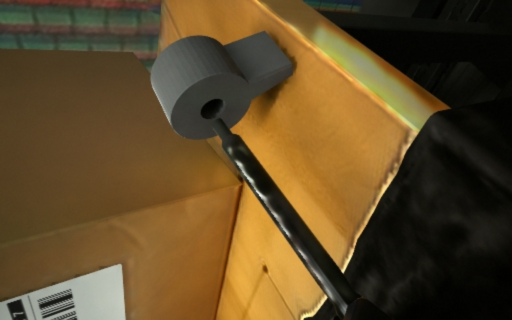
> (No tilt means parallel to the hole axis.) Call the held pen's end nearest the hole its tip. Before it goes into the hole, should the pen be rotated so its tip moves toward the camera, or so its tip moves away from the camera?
It should be rotated so its tip moves away from the camera.
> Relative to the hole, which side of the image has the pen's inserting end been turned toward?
Left
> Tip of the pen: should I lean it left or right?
Right.
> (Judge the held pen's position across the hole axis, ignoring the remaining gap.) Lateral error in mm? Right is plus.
-1.7 mm
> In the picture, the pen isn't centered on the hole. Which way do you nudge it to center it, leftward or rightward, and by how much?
Rightward, 1.7 mm
